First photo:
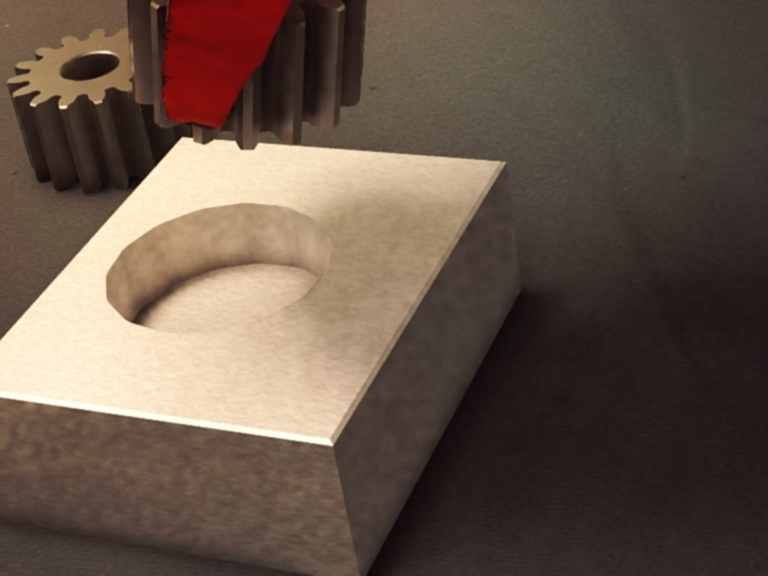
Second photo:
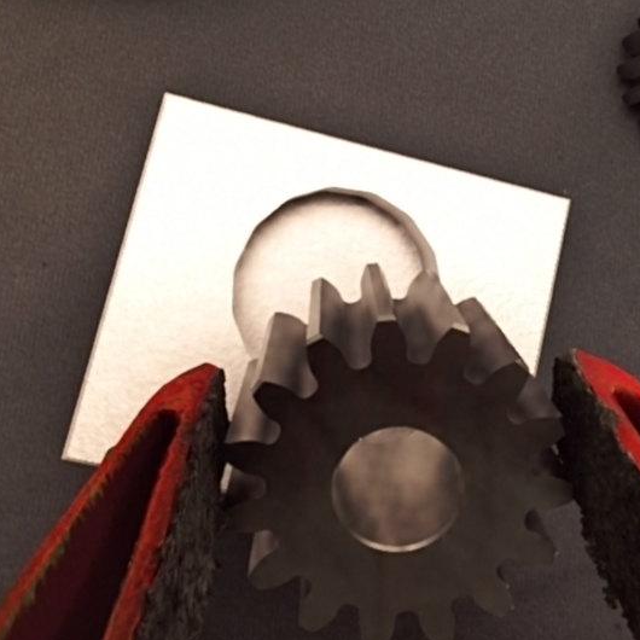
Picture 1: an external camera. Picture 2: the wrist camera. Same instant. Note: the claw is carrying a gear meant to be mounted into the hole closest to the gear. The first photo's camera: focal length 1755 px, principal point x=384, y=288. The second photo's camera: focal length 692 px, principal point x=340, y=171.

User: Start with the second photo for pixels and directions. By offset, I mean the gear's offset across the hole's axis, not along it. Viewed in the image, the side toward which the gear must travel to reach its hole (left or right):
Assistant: Left

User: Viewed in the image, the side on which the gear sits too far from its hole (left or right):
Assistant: Right

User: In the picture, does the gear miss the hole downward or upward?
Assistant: It misses downward in the picture.

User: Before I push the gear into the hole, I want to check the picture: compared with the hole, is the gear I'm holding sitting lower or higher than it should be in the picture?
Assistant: lower

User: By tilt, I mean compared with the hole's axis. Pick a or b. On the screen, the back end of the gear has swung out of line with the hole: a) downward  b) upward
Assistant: a

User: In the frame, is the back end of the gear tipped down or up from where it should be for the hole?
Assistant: down

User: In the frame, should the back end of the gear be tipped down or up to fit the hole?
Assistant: up

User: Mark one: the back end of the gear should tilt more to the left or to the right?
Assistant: right

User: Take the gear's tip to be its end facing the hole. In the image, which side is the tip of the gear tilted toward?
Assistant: Right
